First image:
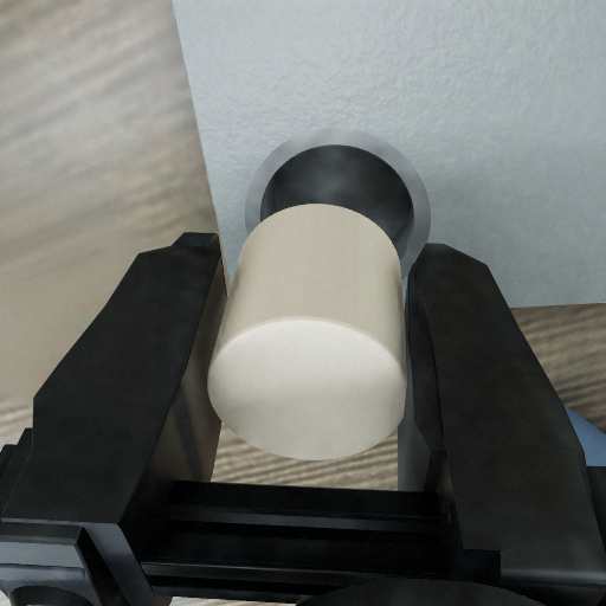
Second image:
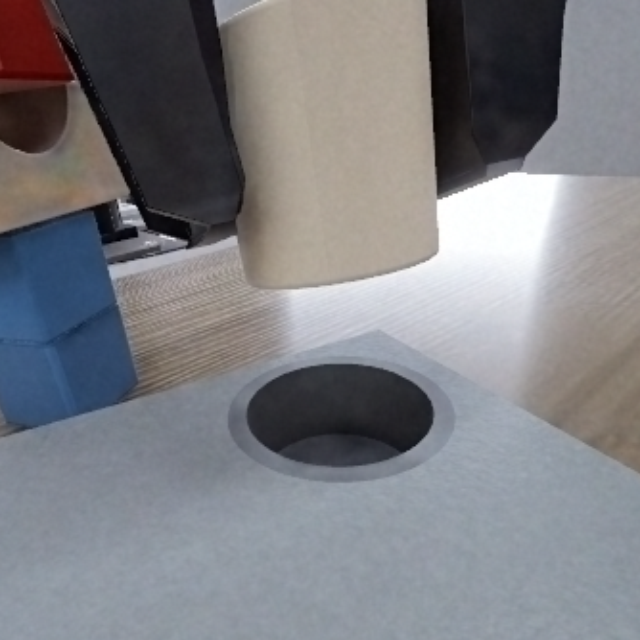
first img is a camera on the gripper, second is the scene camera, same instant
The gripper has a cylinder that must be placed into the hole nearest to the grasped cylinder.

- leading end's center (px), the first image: (319, 273)
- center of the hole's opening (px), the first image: (336, 221)
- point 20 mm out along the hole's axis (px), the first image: (326, 261)
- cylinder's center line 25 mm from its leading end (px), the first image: (309, 373)
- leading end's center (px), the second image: (339, 267)
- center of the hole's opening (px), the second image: (337, 406)
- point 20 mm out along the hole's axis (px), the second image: (335, 298)
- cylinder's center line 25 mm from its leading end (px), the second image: (314, 75)
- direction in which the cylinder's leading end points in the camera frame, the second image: [0.18, 0.91, 0.36]
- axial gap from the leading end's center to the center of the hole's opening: 24.7 mm
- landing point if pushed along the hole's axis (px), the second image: (341, 405)
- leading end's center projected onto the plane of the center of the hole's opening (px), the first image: (332, 221)

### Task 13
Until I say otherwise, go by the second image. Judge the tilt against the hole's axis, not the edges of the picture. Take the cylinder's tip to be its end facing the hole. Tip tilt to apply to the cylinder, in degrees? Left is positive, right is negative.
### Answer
+7°

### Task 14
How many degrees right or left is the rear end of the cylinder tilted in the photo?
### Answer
7° left.

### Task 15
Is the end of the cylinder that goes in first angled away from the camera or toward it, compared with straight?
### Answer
toward
